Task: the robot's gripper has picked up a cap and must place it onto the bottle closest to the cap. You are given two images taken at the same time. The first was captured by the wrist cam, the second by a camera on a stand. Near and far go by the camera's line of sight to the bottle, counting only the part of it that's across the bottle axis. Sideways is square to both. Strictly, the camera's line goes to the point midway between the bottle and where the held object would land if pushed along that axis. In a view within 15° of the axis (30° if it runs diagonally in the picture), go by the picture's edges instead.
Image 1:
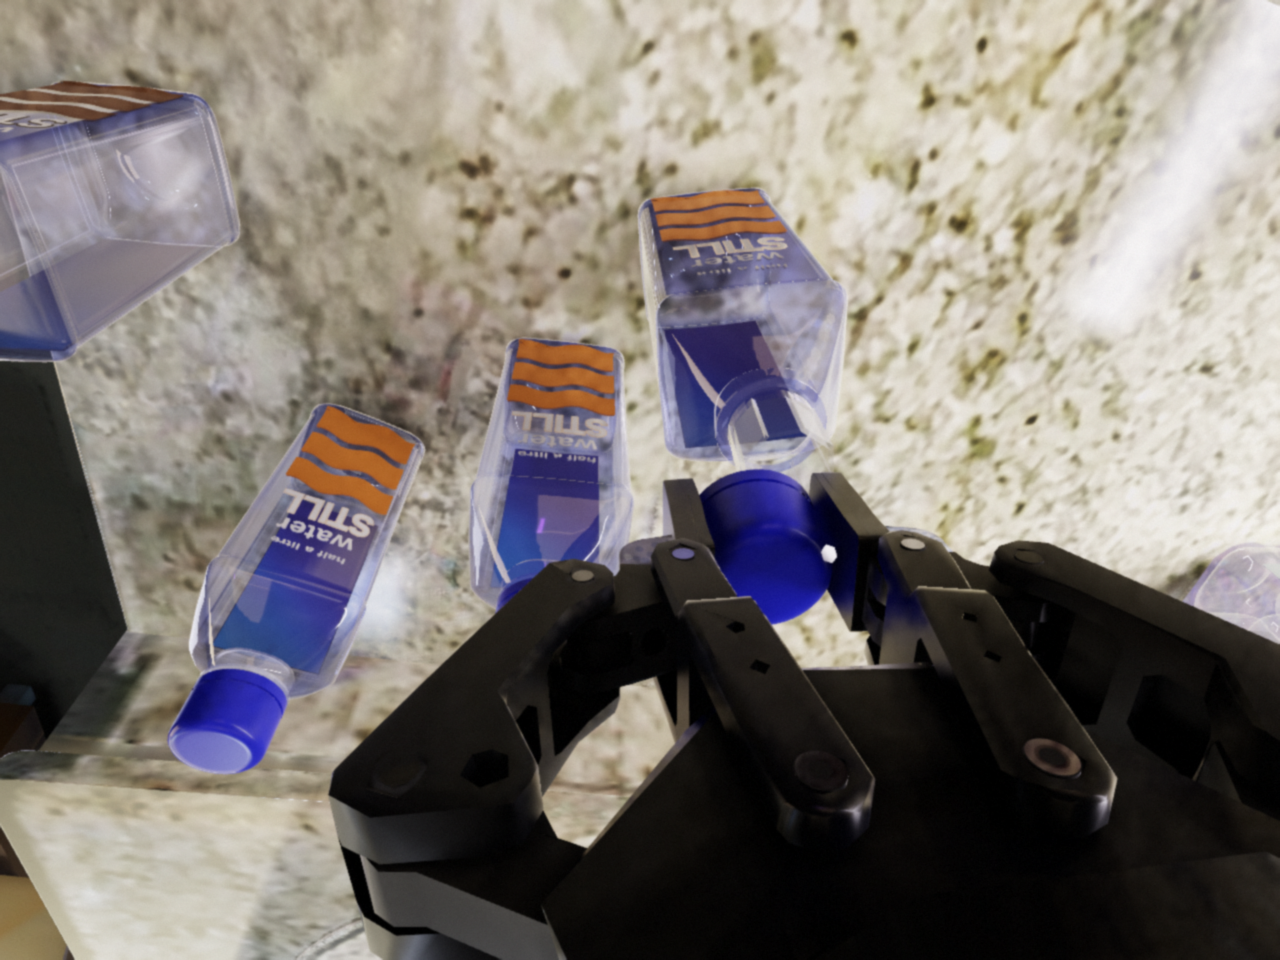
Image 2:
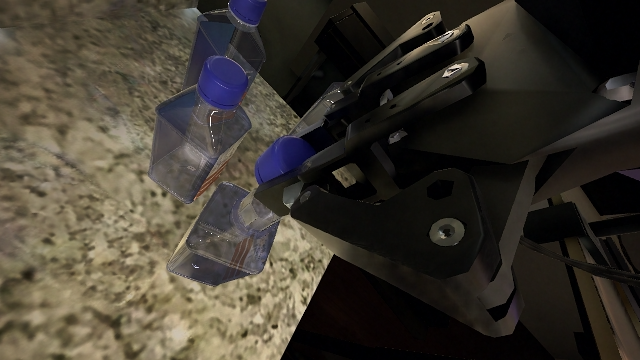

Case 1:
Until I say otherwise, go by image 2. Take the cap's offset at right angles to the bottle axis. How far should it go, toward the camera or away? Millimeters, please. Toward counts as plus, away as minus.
+9.3 mm
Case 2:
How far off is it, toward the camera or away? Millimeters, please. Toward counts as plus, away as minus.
-9.3 mm
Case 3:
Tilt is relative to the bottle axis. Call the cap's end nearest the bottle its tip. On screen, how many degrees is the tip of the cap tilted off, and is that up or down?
2°, up
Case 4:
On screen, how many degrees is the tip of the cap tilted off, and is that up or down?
2°, up
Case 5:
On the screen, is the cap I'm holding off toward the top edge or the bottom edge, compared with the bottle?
top
